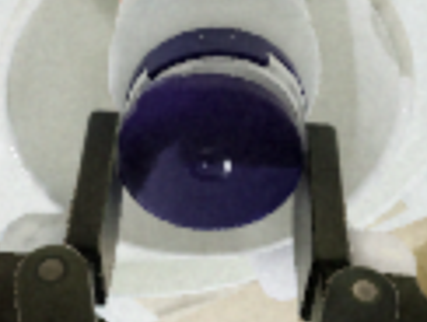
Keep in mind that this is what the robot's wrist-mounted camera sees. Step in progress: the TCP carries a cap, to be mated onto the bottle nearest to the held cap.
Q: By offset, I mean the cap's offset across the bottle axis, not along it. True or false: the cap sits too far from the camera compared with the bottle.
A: True
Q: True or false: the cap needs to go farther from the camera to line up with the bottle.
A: False
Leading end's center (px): [208, 149]
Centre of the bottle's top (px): [216, 135]
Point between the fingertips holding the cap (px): [209, 143]
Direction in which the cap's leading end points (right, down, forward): [0.03, -0.65, 0.76]
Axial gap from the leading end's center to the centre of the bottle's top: 2.3 mm
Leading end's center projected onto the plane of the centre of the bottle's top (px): [208, 142]
